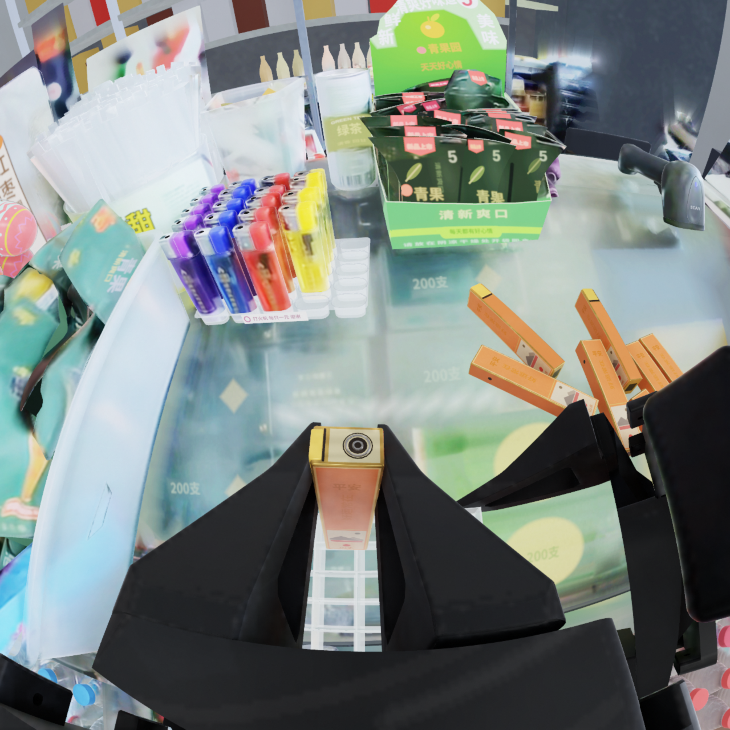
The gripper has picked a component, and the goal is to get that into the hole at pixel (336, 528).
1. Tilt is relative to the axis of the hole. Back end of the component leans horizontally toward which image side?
Right
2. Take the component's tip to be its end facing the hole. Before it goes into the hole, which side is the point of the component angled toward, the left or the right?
It's angled toward the left.
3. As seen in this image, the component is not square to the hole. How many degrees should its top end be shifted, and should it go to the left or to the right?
7 degrees, to the left
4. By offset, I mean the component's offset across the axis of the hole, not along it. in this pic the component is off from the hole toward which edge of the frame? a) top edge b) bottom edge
b
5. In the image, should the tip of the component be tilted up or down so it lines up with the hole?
up
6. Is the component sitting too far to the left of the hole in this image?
No
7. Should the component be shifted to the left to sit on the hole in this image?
Yes
